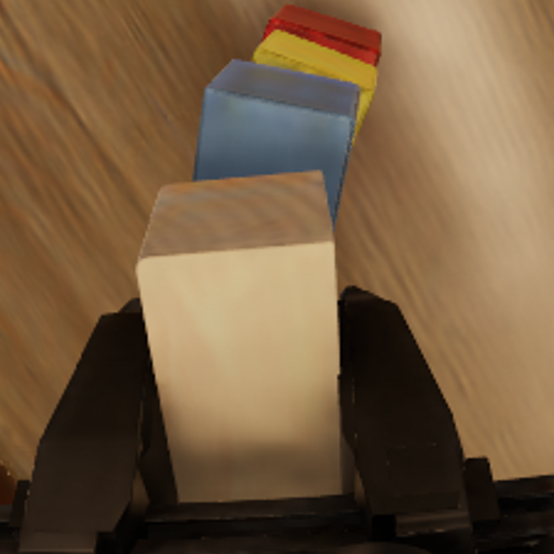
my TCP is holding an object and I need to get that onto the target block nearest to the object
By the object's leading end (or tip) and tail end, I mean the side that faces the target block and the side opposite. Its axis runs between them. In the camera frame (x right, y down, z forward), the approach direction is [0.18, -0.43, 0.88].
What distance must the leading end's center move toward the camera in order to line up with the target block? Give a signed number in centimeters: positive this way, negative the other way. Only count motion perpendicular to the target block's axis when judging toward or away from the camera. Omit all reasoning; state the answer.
0.8
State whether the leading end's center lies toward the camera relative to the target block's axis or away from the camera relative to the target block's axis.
Away
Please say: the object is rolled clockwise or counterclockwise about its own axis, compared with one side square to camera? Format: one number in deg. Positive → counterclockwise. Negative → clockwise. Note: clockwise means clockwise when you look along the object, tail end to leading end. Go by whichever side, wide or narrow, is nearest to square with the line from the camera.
7.1
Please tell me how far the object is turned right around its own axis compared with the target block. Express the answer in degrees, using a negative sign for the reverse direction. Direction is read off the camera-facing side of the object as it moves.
-13.8
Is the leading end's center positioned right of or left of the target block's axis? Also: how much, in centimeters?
Right, 0.5 cm
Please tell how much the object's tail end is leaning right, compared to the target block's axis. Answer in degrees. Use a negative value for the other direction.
8.0
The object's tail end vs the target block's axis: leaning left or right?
Right
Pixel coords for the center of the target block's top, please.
(256, 242)
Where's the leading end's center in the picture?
(253, 323)
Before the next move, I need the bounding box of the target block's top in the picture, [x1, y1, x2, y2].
[169, 87, 359, 377]
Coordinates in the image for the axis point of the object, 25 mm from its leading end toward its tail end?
(250, 401)
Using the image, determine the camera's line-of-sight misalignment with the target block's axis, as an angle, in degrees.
25.7 deg
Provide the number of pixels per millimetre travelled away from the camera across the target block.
4.4
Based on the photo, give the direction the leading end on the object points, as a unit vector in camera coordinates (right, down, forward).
[0.05, -0.45, 0.89]
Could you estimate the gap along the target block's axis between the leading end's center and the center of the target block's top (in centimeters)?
1.7 cm
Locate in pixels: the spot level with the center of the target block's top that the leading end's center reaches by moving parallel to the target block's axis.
(267, 283)
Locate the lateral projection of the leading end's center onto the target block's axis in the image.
(242, 279)
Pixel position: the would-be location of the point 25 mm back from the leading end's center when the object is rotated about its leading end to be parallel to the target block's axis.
(229, 397)
